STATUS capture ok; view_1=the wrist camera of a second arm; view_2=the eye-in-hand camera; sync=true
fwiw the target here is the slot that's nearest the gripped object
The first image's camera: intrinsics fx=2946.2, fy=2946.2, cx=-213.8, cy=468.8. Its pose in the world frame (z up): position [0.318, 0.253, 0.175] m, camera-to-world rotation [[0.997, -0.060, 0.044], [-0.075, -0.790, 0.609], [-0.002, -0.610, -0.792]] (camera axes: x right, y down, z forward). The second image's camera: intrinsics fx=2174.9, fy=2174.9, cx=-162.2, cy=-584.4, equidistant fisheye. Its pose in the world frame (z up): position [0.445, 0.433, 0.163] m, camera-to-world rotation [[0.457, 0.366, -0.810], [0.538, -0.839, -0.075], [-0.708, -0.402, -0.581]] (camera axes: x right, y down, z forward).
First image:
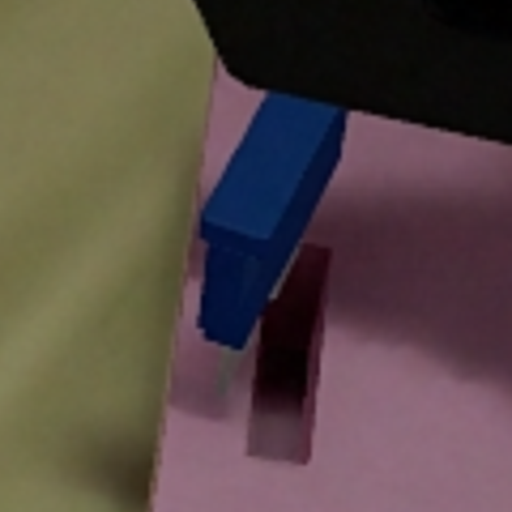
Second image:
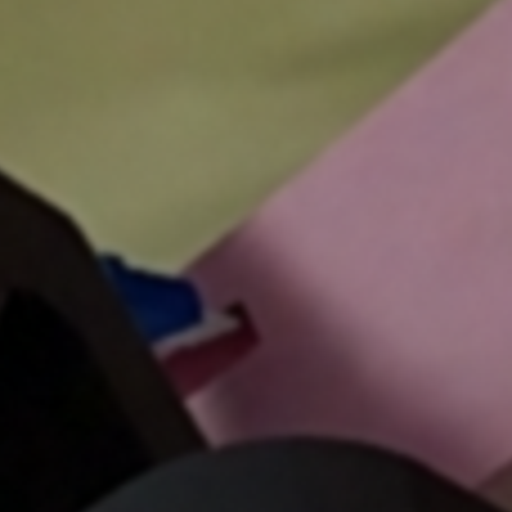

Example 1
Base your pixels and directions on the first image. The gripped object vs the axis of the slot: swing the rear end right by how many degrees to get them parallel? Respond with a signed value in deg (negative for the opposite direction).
1.4
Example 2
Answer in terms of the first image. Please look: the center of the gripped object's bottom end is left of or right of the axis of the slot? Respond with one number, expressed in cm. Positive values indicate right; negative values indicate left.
-0.24
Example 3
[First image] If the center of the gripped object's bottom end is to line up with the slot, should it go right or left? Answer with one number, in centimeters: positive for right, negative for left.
0.24
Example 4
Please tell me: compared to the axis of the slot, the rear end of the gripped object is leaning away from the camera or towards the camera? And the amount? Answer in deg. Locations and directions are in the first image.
0.0°
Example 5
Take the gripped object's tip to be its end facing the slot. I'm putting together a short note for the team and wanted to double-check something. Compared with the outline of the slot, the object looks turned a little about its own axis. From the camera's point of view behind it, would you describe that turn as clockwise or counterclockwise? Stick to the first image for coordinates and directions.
Clockwise
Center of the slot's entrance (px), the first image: [289, 348]
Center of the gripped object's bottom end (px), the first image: [257, 321]
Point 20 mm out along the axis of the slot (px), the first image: [334, 133]
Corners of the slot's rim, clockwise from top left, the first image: [270, 238], [332, 247], [309, 465], [244, 456]
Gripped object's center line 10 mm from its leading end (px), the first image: [274, 217]
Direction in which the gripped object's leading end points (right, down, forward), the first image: [0.02, 0.61, 0.79]
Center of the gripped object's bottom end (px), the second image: [167, 351]
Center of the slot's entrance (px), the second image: [162, 388]
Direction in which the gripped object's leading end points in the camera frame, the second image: [0.71, 0.42, 0.56]
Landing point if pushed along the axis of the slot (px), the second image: [168, 351]
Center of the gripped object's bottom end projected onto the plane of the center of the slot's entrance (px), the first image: [257, 322]
